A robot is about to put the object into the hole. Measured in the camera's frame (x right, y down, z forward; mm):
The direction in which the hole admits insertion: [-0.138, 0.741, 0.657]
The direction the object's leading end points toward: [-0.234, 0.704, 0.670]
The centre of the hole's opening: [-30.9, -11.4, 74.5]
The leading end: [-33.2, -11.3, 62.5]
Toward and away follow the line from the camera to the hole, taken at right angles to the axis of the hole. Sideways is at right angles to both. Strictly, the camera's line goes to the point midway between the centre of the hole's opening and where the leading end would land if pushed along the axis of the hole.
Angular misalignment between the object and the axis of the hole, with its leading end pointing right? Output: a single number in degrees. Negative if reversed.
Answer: -4

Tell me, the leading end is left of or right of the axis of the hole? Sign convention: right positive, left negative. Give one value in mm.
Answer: -6.7

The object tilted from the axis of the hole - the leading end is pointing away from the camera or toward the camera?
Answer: Away

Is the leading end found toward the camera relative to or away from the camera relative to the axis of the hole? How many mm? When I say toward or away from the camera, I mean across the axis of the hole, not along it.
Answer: Toward, 6.8 mm
